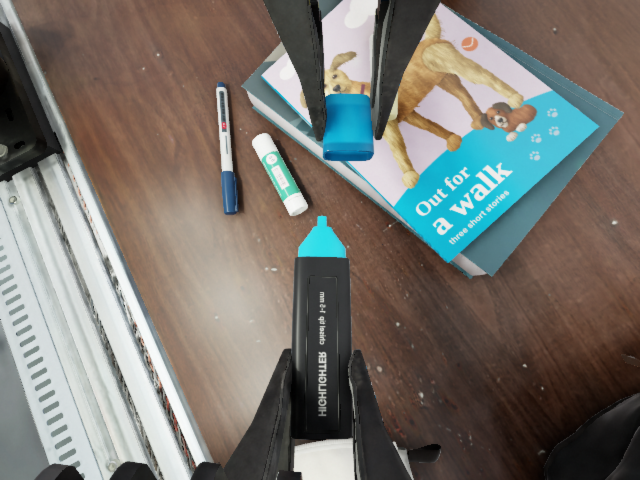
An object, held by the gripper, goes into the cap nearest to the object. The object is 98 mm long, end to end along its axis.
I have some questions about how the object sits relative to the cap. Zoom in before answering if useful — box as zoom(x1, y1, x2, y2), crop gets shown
zoom(220, 90, 410, 280)
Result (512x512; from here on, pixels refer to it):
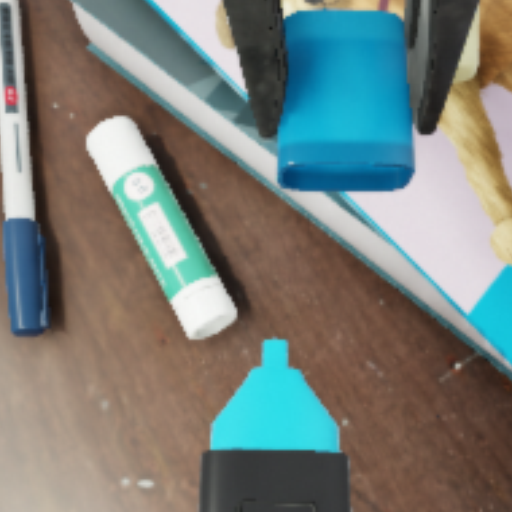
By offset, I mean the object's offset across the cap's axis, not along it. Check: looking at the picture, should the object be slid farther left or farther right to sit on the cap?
Farther right
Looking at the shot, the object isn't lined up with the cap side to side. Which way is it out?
Left
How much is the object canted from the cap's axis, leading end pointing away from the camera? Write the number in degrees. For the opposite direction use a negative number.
16
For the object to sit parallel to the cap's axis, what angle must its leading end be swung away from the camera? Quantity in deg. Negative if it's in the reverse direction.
-16
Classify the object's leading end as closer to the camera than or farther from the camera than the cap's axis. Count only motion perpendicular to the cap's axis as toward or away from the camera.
farther
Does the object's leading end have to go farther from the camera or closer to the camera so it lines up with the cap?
closer
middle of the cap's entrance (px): [345, 177]
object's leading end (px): [275, 338]
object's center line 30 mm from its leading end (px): [274, 485]
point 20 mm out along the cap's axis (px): [347, 276]
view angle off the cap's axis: 66°
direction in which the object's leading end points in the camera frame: [0.01, -0.92, 0.40]
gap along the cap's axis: 31.4 mm
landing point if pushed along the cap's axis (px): [273, 185]
